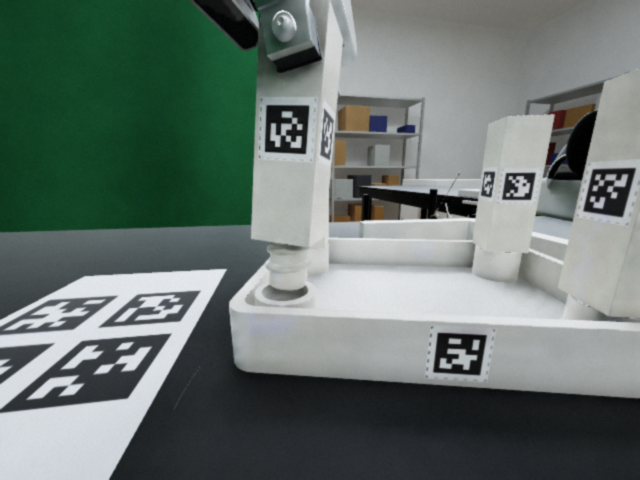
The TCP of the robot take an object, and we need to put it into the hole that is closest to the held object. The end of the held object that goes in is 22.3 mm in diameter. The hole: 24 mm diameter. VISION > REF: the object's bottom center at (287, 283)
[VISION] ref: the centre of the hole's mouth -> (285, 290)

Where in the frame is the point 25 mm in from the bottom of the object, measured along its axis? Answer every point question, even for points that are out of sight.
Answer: (290, 239)
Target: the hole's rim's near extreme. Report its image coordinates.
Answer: (285, 300)
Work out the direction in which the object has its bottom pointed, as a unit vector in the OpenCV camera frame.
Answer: [-0.09, 0.98, 0.20]
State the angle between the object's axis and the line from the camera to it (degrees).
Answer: 68
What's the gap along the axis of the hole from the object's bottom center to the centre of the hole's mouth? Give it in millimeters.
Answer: 1.4 mm
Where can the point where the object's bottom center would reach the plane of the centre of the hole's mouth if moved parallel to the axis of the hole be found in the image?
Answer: (287, 286)
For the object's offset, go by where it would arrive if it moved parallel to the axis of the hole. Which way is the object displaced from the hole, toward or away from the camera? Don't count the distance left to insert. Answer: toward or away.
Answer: away
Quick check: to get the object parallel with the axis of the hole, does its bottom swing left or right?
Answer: Right
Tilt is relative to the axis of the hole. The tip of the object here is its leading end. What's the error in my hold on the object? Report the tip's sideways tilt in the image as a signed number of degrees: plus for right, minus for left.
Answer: -5°
